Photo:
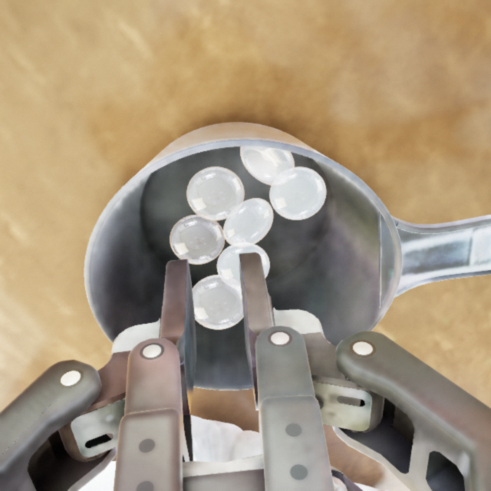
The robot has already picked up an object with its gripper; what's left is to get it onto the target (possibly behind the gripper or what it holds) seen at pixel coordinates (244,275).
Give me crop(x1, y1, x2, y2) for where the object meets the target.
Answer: crop(140, 230, 290, 380)
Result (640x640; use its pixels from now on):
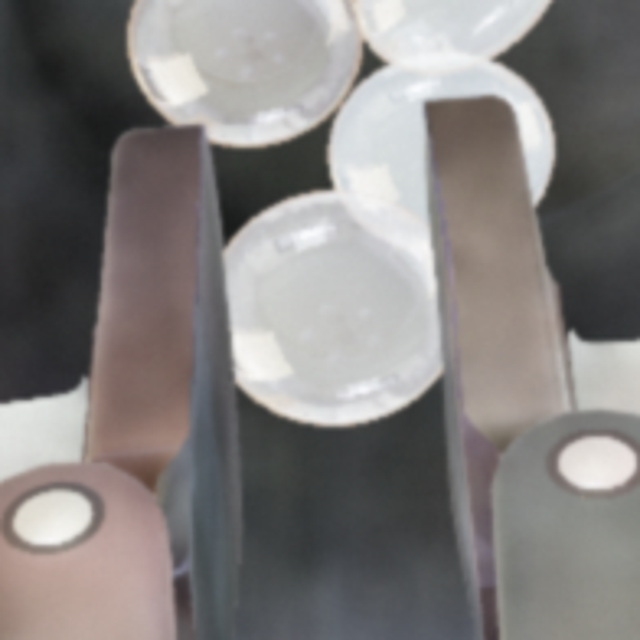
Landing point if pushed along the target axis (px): [328, 163]
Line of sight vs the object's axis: 31 degrees
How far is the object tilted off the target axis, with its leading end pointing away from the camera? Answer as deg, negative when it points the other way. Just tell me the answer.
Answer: 7
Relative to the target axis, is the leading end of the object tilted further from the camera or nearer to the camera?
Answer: Further
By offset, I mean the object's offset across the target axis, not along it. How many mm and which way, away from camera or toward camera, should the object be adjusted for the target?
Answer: 3.9 mm away from the camera.
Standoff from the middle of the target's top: 16.3 mm
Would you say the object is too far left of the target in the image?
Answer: Yes
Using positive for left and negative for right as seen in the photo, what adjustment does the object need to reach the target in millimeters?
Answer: -9.5 mm
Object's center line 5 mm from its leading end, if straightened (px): [337, 326]
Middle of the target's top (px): [446, 191]
